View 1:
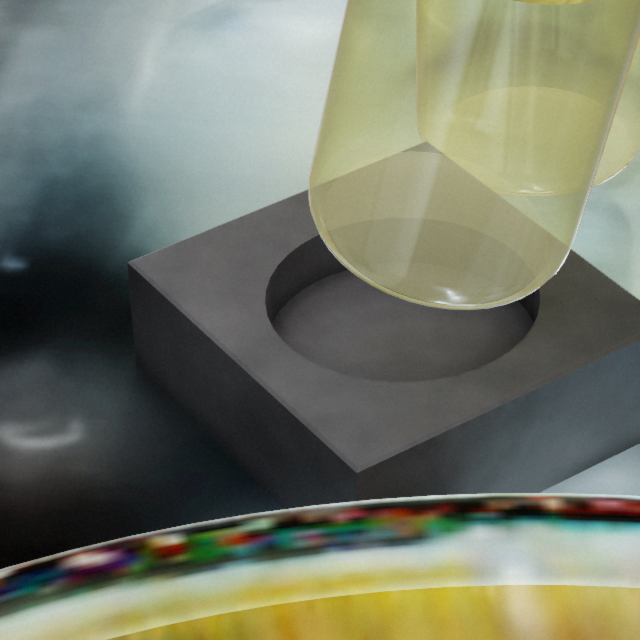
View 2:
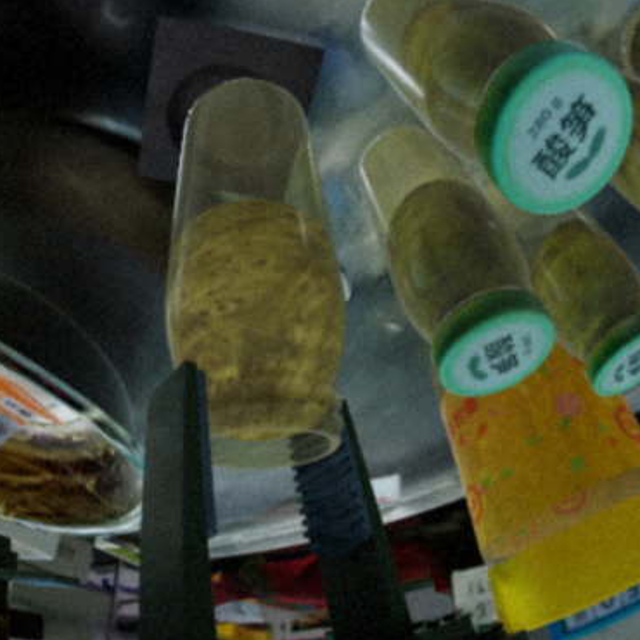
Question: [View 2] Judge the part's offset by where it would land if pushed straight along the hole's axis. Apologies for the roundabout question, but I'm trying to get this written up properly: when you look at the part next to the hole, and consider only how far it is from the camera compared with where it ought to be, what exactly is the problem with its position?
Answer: It's too close to the camera

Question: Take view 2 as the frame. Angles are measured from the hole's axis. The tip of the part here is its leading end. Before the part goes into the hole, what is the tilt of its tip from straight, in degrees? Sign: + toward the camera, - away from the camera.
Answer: +12°

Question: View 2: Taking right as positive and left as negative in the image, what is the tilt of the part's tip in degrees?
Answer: -5°

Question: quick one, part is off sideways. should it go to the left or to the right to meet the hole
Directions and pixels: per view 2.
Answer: to the left
